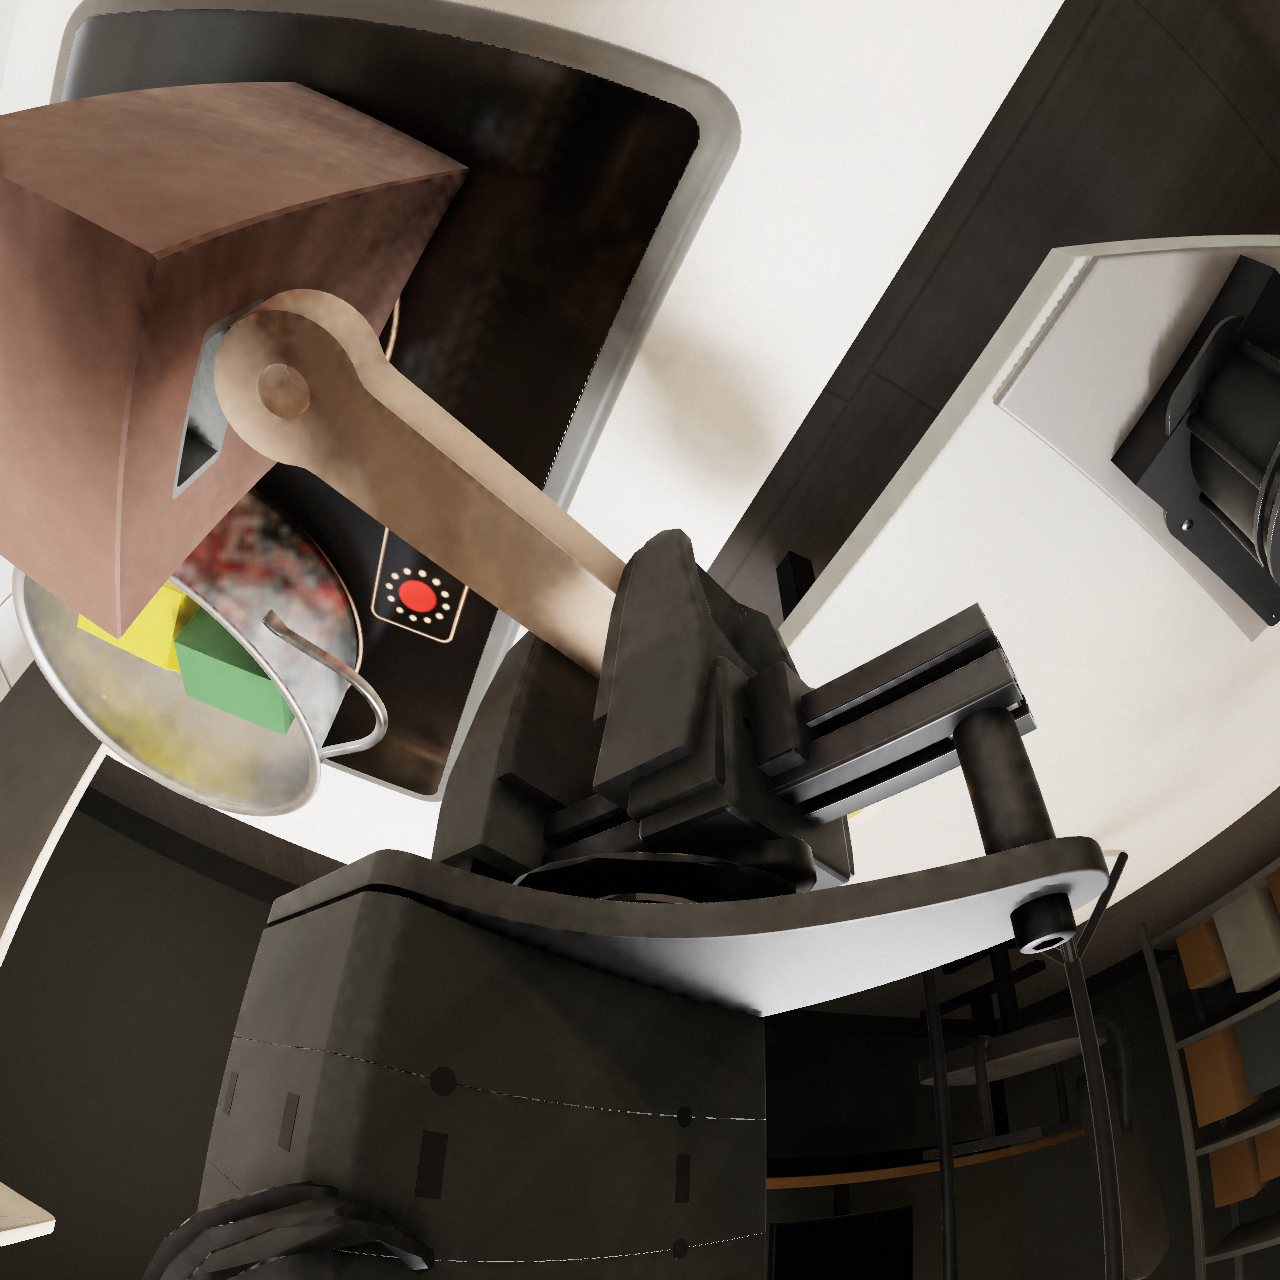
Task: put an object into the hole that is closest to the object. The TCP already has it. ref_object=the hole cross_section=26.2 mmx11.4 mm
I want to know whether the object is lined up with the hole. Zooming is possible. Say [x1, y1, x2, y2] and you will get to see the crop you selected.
[10, 20, 720, 730]
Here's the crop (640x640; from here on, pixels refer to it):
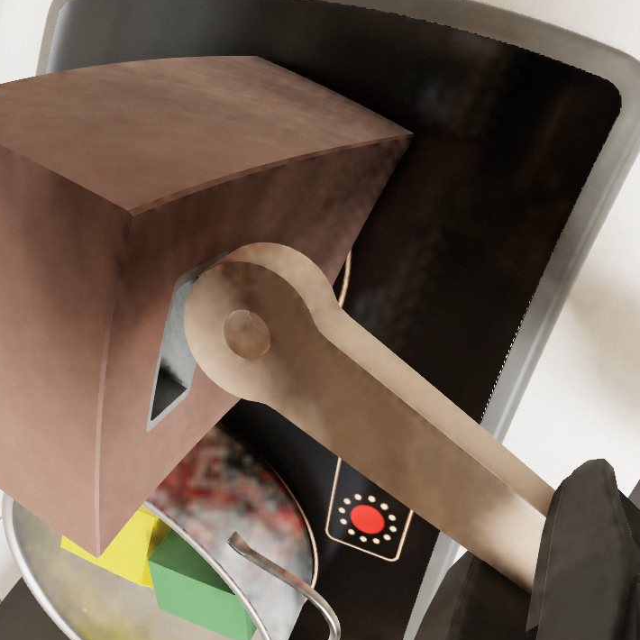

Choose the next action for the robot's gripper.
Swing the object's back end 6° up in the image and 10° closer to the camera, pivoting on its leading end. Move the object 9.9 mm down in the image and 7.5 mm farther from the camera. Then push it straight in.

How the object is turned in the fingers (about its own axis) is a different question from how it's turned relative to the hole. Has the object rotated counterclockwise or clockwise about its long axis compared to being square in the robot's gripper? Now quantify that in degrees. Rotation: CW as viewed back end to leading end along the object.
3° counterclockwise
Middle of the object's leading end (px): (203, 279)
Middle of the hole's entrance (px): (182, 344)
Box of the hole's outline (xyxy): [150, 262, 223, 423]
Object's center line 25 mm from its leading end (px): (329, 378)
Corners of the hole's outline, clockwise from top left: (177, 288), (223, 262), (187, 388), (150, 423)
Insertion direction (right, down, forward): [-0.80, -0.48, -0.35]
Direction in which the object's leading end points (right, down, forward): [-0.68, -0.53, -0.51]
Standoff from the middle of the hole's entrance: 0.5 mm
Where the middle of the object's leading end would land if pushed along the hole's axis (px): (200, 278)
